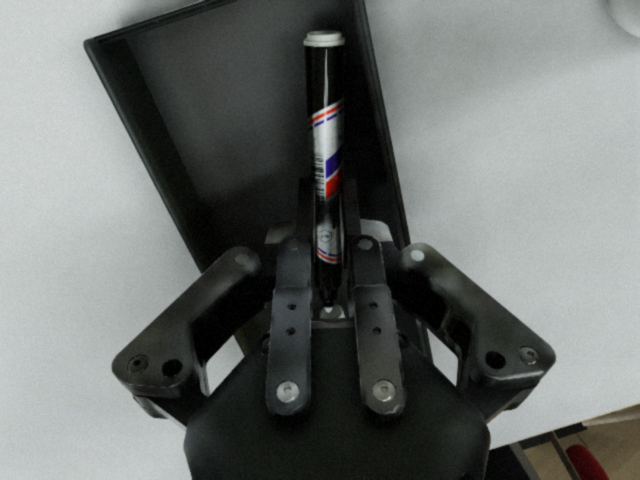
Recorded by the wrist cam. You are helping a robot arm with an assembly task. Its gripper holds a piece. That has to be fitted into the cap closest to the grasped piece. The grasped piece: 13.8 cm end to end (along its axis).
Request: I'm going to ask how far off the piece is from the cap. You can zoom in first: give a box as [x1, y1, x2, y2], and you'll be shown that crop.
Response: [270, 250, 370, 350]
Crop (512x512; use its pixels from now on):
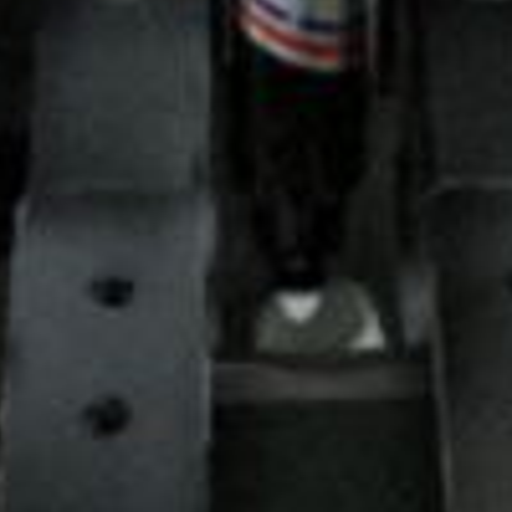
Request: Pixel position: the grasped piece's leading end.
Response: (299, 317)
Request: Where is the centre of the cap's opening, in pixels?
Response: (311, 317)
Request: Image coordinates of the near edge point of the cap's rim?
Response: (323, 350)
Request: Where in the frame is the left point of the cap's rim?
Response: (261, 335)
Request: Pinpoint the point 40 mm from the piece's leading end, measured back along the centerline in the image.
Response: (294, 7)
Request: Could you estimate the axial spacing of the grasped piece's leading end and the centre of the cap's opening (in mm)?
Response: 4.7 mm
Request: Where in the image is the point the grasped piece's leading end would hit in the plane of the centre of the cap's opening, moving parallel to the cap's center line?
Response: (310, 349)
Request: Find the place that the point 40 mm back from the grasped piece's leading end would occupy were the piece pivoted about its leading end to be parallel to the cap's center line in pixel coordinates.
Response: (192, 18)
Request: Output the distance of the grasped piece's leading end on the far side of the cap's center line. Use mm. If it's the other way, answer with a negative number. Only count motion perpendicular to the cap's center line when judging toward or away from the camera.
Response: -4.9
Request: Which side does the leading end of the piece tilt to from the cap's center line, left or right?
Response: Left
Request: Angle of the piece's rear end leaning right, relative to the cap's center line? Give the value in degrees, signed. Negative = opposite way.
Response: +14.0
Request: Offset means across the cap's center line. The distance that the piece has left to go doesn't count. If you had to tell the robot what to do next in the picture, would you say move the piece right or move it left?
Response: I'd say move it right.
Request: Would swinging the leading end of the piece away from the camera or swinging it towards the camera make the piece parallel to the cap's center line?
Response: Towards
